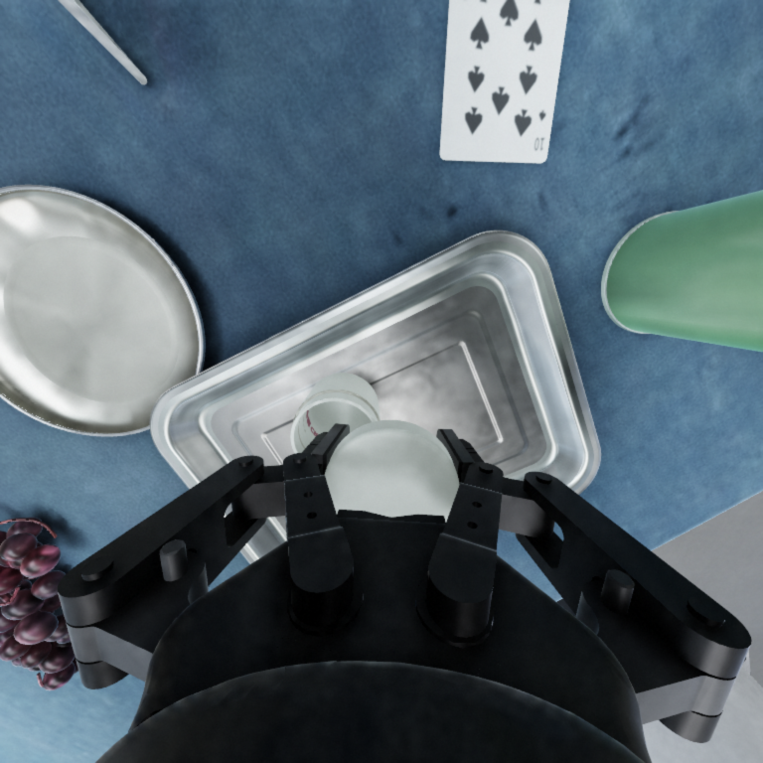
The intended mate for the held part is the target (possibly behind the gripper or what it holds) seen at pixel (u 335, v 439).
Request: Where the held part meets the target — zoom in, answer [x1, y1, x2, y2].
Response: [200, 250, 540, 590]
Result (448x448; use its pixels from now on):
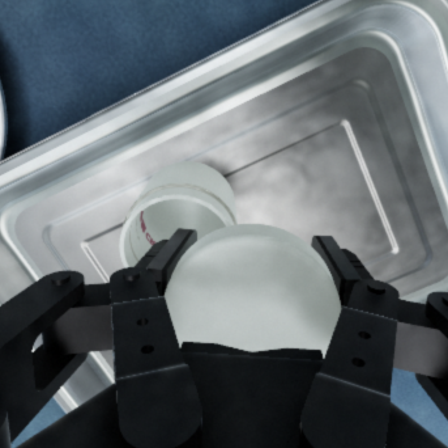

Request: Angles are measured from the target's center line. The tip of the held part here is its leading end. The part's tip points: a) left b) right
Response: b

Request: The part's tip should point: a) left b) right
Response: a

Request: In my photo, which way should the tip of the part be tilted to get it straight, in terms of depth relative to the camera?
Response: Toward the camera

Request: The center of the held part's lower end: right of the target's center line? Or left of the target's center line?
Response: Right
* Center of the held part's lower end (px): [251, 301]
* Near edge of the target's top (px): [180, 194]
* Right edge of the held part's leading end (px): [335, 310]
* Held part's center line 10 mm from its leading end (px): [250, 320]
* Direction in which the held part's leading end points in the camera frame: [0.05, -0.23, 0.97]
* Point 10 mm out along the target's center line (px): [175, 263]
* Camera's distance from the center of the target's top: 15.7 cm
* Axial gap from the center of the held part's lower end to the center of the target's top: 29.8 mm
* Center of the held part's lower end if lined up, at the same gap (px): [167, 295]
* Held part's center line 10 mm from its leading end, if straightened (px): [253, 322]
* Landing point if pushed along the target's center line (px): [246, 255]
